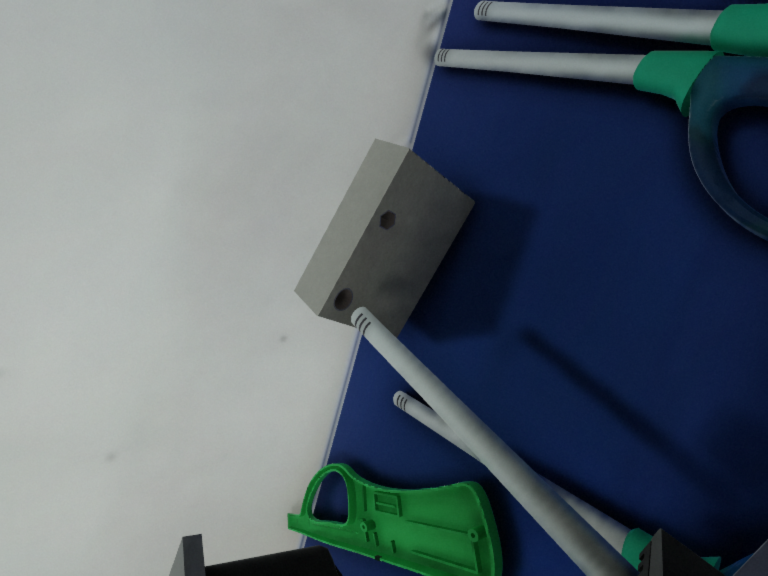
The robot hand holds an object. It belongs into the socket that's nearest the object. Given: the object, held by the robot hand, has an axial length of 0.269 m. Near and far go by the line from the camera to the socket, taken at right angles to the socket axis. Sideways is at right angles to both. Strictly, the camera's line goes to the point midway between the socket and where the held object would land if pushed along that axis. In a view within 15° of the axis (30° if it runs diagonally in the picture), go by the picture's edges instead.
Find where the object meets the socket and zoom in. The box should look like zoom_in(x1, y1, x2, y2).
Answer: zoom_in(260, 230, 400, 370)
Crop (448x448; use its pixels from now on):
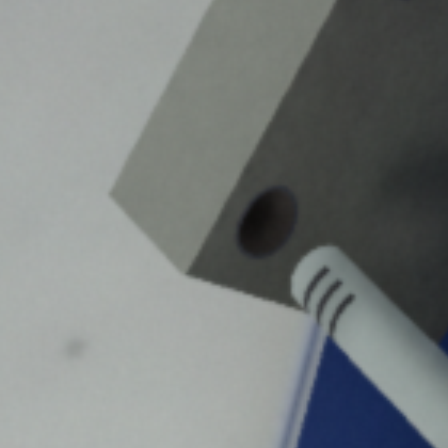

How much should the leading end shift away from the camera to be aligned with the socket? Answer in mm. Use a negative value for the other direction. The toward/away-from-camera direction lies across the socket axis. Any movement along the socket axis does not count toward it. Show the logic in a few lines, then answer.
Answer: Leading end at (312, 269), socket at (268, 222)
Gap along the axis ≈ 17.9 mm
Pushed straight in, it lands at (240, 203)
Its miss has a component of 33.5 px nearer to the camera
Scale that way ≈ 6.13 px/mm
Offset = 33.5 / 6.13 = 5.5 mm
So: +5.5

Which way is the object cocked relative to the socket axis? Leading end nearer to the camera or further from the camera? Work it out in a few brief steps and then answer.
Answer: If it were straight, the object would be seen about 43° from end-on
It's seen about 50° from end-on
Its back end leans 50 - 43 = 7° further from the camera, so its leading end points nearer to the camera
So: Nearer

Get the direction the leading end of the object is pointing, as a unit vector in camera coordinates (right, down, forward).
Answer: [-0.59, -0.48, 0.64]

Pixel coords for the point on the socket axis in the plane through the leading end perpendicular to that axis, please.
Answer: (340, 288)
